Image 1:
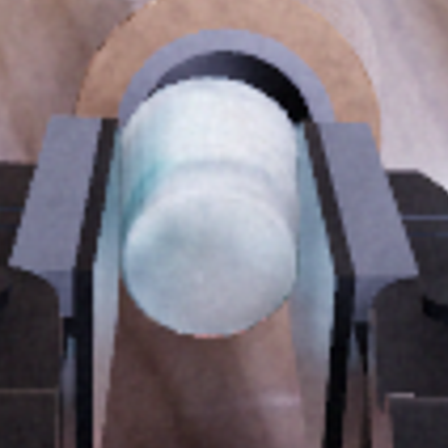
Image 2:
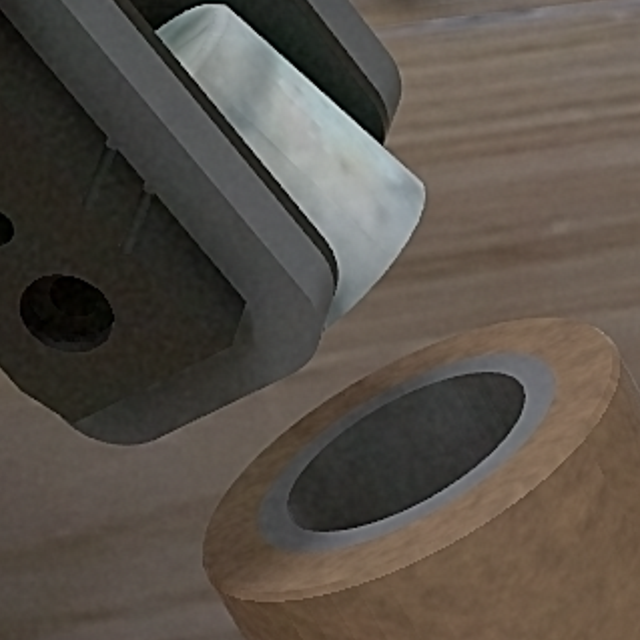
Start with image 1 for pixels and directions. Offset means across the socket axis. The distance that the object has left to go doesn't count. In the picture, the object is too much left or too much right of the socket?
Too much left
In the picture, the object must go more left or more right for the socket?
More right
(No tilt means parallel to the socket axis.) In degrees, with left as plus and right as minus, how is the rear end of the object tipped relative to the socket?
-9.4°
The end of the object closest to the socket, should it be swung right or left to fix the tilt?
It should be swung right.
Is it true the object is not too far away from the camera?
Yes
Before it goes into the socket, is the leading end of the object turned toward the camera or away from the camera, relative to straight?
toward
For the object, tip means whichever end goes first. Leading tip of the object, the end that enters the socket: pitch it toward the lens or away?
Away
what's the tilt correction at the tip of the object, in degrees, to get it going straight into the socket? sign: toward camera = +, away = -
-11.1°
